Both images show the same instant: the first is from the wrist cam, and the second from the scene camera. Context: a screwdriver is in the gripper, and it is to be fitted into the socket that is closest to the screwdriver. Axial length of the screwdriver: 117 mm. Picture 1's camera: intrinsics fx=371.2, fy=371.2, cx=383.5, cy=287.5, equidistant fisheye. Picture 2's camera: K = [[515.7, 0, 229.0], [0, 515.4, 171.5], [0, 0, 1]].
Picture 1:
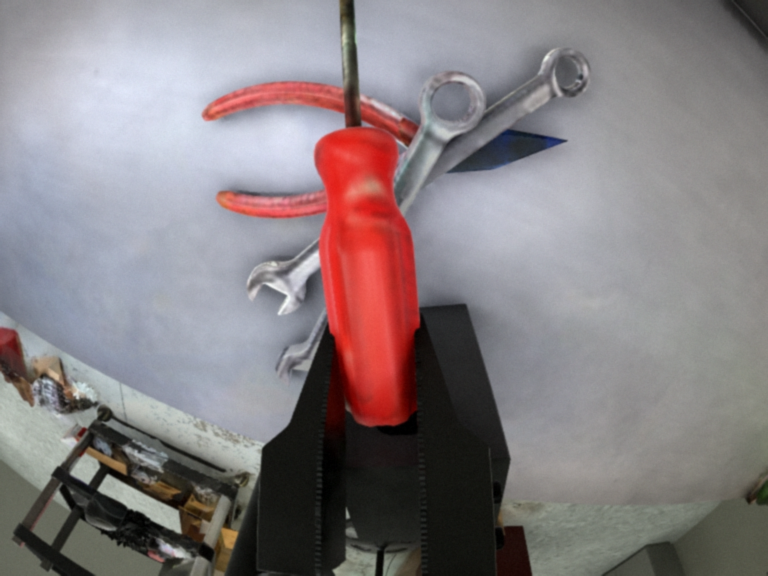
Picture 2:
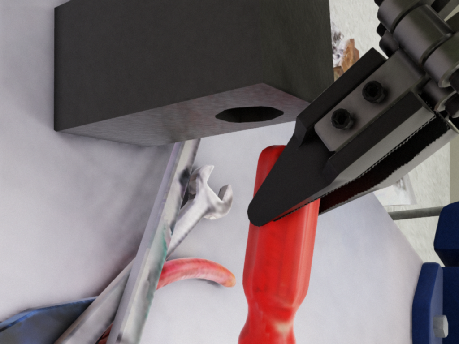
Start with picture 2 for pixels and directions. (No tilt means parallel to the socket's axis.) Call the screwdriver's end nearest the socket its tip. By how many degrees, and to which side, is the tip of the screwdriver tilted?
11° to the right
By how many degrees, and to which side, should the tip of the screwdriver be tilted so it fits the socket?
11° to the left
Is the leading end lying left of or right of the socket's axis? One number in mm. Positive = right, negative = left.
13.6
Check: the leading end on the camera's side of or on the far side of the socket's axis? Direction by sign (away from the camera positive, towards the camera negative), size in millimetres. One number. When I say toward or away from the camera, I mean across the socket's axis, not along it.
-3.1
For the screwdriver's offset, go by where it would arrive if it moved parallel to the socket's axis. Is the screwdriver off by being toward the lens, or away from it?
Toward the lens, 3.1 mm.
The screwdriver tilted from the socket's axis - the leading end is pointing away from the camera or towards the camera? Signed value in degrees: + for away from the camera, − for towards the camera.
-6
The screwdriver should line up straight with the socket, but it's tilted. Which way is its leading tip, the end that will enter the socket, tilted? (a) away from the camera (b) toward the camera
b
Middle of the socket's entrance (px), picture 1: (404, 409)
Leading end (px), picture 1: (384, 413)
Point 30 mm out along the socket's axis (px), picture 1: (394, 325)
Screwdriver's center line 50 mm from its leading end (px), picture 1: (362, 213)
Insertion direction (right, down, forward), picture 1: [0.11, 0.90, 0.43]
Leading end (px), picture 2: (293, 146)
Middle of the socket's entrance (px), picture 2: (249, 115)
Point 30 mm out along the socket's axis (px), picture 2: (253, 206)
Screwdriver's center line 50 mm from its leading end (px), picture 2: (271, 303)
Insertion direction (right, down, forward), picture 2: [-0.04, -0.99, 0.13]
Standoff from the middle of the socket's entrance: 11.9 mm
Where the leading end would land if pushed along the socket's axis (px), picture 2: (291, 110)
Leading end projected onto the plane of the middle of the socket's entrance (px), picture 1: (389, 442)
